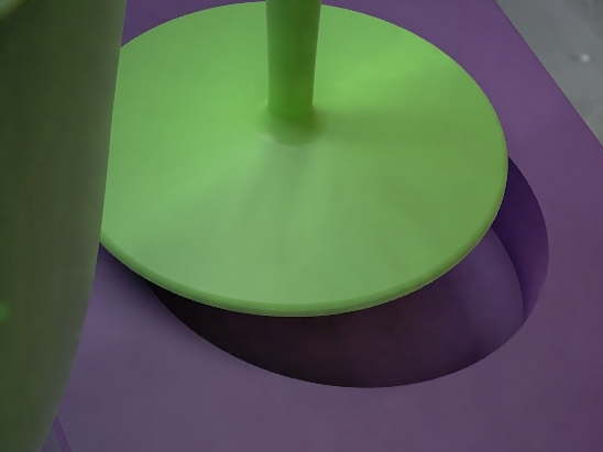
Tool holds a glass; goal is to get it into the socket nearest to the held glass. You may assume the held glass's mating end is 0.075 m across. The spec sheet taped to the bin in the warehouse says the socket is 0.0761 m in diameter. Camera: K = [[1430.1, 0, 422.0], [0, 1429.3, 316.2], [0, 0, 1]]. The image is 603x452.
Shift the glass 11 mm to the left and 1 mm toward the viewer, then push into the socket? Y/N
No. That move goes the wrong way. Tilt the glass's tail end 6° to the right, pivoting on its lower end. Move the glass 11 mm to the right and 1 mm toward the viewer. Then guide it straight in.
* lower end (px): (288, 148)
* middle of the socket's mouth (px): (340, 214)
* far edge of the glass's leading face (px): (319, 11)
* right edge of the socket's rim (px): (548, 257)
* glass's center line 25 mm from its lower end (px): (292, 33)
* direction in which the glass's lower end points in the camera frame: [-0.10, 0.64, 0.77]
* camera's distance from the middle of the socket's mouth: 25.4 cm
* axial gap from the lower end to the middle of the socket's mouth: 12 mm
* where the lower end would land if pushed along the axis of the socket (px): (280, 195)
